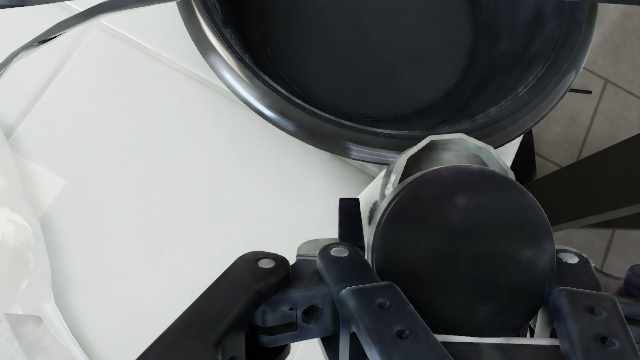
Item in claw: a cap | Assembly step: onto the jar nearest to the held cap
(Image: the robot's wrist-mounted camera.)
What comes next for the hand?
Tilt the cap's tail end 10° up in the image and 11° away from the camera, pivoting on its leading end. Move the cap 13 mm up in the image and 12 mm away from the camera. Then slide it straight on.
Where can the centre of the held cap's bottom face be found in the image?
[451, 251]
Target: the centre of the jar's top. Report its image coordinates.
[457, 195]
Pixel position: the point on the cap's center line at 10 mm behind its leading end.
[463, 257]
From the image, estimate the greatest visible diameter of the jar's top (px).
135
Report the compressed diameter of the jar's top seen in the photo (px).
122
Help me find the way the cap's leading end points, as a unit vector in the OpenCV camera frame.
[-0.01, 0.00, 1.00]
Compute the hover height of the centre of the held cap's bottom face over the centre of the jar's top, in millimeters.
9
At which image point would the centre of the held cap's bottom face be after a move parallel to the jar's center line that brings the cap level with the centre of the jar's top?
[439, 254]
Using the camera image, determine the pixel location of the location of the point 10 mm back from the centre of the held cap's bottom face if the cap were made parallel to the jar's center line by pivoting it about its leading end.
[467, 247]
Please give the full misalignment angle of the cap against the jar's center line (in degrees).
15
